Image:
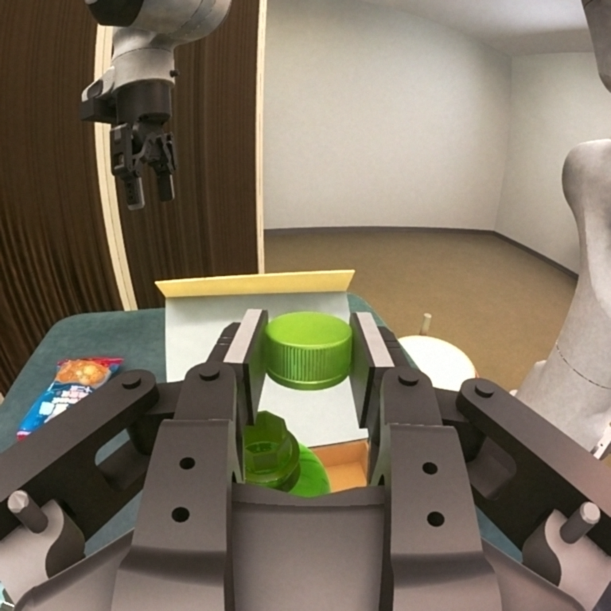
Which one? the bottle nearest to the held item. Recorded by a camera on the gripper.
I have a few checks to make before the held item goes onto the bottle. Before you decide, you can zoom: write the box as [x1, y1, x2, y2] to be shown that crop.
[200, 280, 470, 550]
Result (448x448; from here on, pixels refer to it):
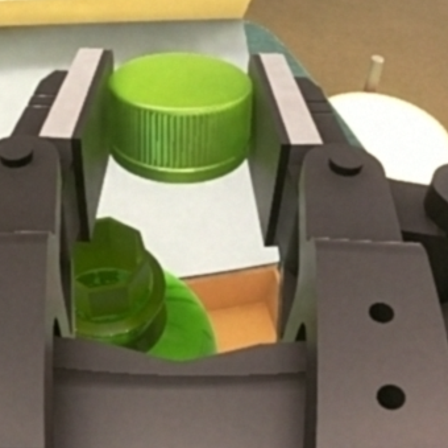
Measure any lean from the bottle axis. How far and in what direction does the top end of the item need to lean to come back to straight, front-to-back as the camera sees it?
10° toward the camera
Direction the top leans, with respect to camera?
Away from the camera.
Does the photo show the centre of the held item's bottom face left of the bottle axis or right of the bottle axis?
right
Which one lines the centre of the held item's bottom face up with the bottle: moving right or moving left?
left
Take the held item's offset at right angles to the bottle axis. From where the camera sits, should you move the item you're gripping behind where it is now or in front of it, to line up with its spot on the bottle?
In front
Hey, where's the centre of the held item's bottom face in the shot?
(178, 144)
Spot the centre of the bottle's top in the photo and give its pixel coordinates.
(99, 252)
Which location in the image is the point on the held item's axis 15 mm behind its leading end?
(180, 80)
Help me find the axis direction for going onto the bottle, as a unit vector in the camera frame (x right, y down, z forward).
[-0.03, 0.87, 0.49]
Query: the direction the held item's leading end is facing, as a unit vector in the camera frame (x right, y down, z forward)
[-0.02, 0.94, 0.33]
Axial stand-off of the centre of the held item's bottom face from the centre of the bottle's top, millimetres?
32.0 mm
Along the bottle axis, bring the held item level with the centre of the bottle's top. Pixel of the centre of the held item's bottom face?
(174, 238)
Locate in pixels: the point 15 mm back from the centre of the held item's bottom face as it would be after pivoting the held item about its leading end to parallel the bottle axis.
(181, 86)
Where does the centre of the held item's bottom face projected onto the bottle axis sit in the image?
(88, 159)
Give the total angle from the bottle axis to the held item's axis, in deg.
10°
